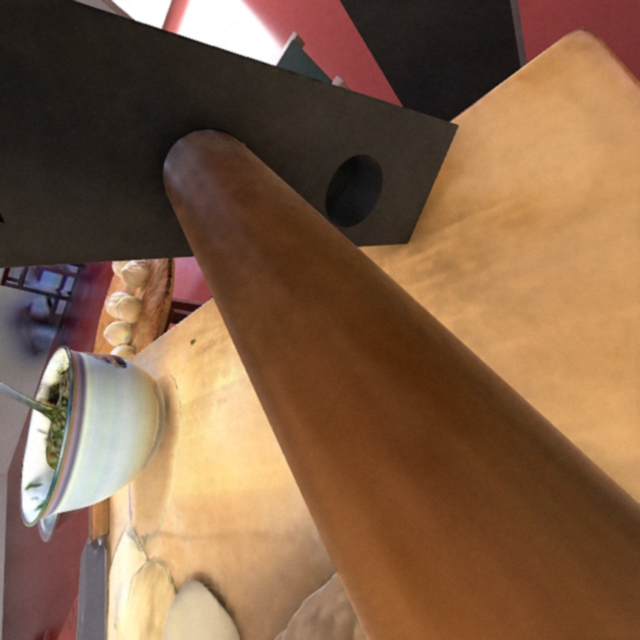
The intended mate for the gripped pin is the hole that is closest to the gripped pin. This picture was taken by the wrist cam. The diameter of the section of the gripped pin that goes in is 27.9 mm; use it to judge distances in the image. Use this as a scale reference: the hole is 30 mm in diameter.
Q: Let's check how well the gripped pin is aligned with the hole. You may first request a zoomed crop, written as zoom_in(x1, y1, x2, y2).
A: zoom_in(80, 80, 450, 450)
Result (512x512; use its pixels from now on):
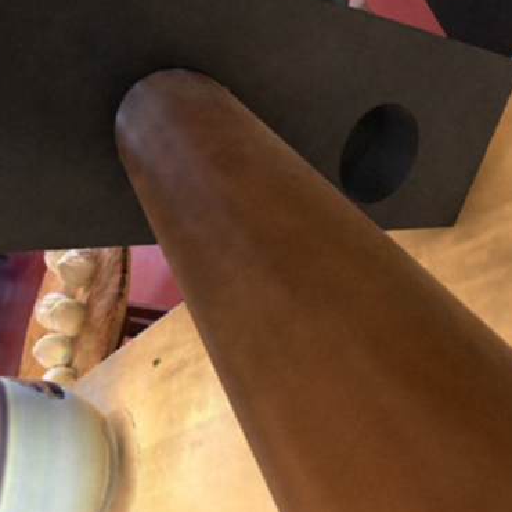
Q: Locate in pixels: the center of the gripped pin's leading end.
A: (184, 139)
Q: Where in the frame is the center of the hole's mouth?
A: (187, 143)
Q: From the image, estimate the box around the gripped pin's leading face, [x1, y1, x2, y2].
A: [114, 66, 244, 198]
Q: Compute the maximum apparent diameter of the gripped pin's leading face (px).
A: 136 px
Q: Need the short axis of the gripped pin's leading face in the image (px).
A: 126 px
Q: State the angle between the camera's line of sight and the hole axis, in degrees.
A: 24°
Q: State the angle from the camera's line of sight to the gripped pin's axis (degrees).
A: 24°
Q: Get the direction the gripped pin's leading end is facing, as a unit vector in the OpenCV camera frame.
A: [-0.49, -0.65, 0.58]
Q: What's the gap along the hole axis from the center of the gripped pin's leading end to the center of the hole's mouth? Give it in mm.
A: 3 mm
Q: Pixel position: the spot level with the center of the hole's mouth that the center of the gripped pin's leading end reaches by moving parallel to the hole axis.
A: (179, 134)
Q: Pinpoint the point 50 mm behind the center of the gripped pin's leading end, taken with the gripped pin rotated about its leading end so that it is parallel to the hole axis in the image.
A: (292, 249)
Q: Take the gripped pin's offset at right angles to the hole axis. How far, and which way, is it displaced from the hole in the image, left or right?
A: 1 mm left
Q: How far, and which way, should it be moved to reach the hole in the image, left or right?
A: 1 mm right
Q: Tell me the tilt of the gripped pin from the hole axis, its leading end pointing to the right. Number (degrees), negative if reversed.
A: 3
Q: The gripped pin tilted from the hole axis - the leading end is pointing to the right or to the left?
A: right
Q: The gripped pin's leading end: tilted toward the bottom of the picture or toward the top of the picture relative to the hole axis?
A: up
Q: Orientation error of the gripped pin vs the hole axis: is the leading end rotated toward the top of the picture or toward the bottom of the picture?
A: up
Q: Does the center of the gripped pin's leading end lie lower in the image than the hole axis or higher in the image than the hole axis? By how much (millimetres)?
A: higher, 2 mm
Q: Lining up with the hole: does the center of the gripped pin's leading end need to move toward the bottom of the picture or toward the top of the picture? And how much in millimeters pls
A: down, 2 mm
